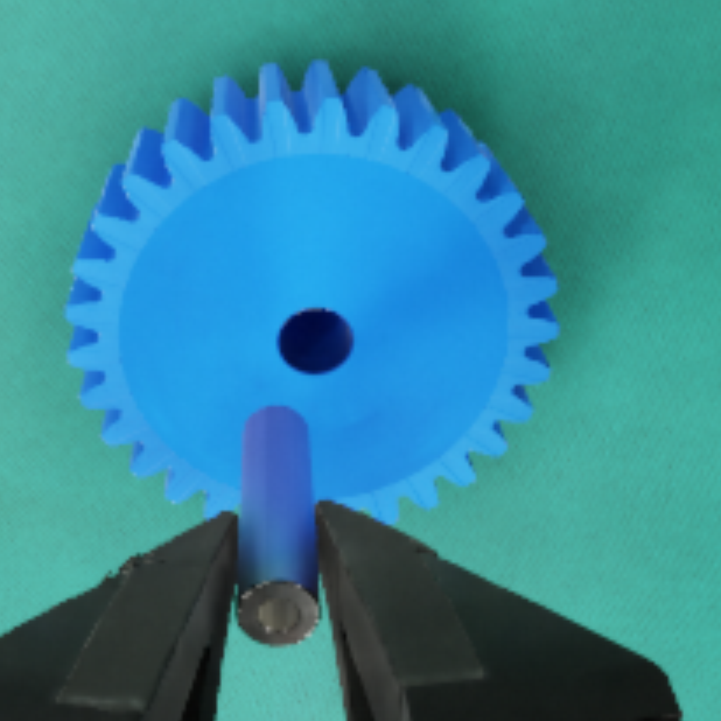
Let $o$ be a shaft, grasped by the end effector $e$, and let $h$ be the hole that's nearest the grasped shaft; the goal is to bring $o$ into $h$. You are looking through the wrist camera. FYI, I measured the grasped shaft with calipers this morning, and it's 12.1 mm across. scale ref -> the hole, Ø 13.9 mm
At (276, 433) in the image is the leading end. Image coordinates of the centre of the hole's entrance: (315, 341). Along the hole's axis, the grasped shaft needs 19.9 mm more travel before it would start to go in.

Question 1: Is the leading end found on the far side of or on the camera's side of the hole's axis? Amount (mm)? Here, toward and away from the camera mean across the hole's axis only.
8 mm to the far side
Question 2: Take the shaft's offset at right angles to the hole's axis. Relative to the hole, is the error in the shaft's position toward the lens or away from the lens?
Away from the lens
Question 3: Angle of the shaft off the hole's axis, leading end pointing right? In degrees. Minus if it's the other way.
1
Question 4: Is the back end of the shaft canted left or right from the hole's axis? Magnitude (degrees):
1 degree left
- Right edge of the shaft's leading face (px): (309, 430)
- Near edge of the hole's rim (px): (312, 309)
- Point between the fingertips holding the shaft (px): (277, 537)
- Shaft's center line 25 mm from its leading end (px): (277, 507)
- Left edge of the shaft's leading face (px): (243, 436)
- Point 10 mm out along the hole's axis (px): (319, 366)
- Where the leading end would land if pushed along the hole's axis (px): (273, 379)
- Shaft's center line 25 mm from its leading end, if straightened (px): (280, 515)
